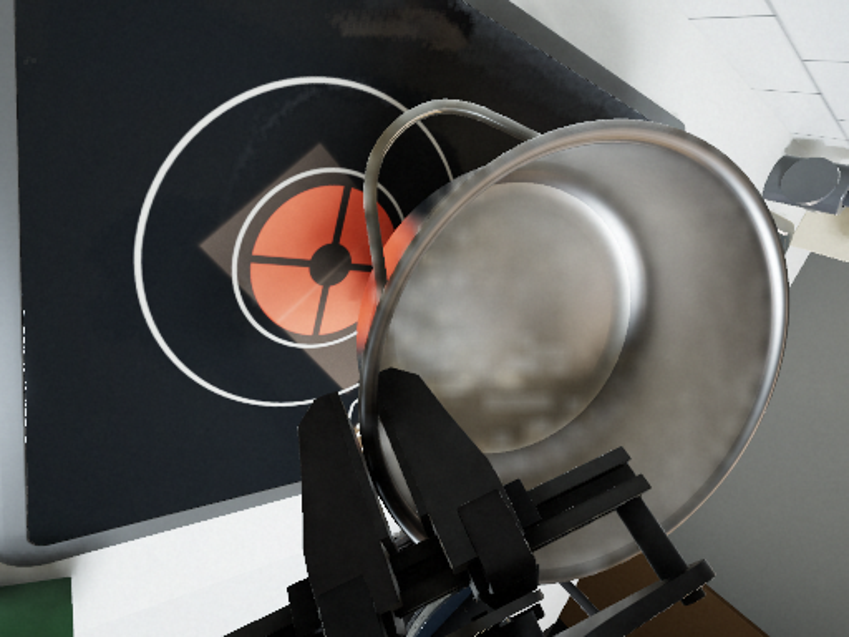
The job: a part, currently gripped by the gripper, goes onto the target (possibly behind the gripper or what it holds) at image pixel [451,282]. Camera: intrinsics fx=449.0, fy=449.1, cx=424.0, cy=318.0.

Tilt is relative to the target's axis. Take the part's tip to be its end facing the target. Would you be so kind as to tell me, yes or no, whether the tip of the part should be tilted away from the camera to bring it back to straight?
No

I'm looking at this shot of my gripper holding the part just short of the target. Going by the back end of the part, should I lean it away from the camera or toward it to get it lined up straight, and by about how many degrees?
Away from the camera, 24°

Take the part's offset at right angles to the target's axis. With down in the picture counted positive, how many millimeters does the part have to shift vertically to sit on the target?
-3 mm

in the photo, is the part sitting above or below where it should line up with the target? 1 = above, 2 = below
2
